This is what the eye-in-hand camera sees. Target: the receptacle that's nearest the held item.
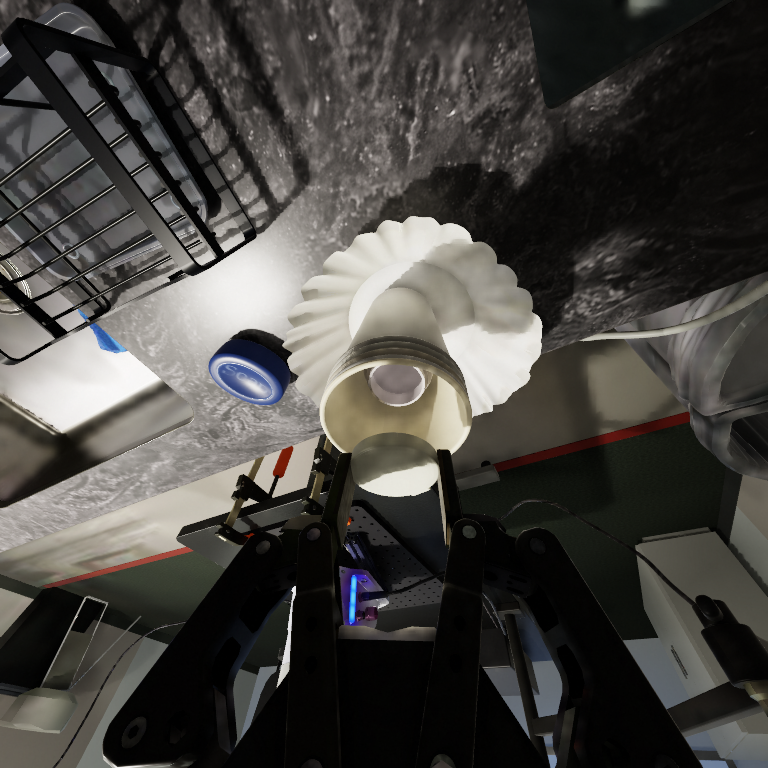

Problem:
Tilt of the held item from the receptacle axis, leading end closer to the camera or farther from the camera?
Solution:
Closer
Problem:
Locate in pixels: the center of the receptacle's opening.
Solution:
[394, 423]
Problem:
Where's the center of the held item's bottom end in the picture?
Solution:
[394, 460]
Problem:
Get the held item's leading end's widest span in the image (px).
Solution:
87
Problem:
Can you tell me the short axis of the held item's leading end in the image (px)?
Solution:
52
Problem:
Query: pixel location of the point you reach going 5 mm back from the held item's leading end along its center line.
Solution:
[394, 469]
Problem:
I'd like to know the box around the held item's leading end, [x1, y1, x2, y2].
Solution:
[351, 431, 438, 484]
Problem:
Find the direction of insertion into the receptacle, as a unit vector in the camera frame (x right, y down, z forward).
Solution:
[0.05, -0.61, 0.79]
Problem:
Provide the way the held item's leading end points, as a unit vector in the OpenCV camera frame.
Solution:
[0.04, -0.65, 0.75]
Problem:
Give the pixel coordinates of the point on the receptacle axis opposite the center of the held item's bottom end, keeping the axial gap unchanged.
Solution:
[393, 460]
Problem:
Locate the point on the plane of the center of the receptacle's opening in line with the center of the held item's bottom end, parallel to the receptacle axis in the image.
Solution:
[395, 422]
